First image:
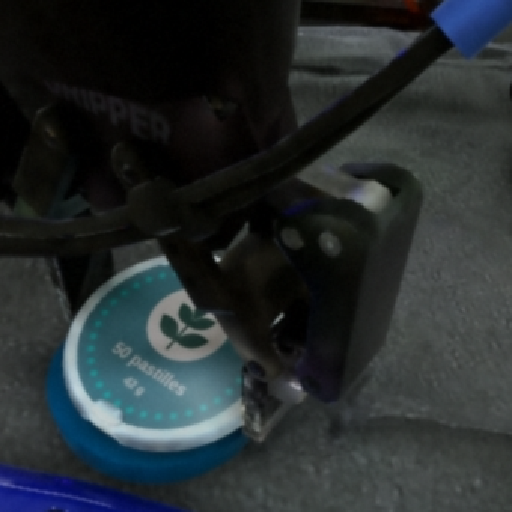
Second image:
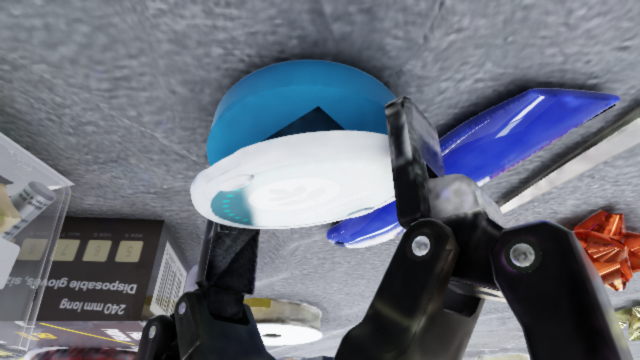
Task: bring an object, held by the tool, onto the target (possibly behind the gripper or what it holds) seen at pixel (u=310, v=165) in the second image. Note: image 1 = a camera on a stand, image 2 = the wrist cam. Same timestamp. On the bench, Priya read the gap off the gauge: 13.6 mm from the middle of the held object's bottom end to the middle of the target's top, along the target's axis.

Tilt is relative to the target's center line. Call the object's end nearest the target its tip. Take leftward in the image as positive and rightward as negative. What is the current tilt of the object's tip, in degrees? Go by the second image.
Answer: 9°
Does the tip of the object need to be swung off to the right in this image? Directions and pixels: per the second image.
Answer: Yes.
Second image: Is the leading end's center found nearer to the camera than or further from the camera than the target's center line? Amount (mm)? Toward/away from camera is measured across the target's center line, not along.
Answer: nearer, 6.1 mm
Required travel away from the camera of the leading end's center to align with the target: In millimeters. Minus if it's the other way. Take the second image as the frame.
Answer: 6.1
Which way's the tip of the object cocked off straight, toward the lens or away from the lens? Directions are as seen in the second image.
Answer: Toward
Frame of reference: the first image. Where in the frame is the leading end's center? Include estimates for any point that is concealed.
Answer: [178, 347]
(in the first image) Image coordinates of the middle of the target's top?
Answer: [163, 373]
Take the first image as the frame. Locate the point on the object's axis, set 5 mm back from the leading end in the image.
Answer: [174, 340]
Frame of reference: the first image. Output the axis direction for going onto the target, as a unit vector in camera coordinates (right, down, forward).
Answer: [-0.20, 0.63, 0.75]
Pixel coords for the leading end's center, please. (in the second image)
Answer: [308, 185]
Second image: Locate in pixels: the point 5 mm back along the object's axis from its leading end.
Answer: [310, 198]
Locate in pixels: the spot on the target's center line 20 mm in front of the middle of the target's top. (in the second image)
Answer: [309, 209]
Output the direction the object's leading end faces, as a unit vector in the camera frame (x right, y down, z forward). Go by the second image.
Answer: [-0.15, -0.92, 0.36]
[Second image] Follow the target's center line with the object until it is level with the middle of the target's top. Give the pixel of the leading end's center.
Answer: [308, 155]
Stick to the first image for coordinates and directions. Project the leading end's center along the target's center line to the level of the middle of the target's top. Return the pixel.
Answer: [179, 370]
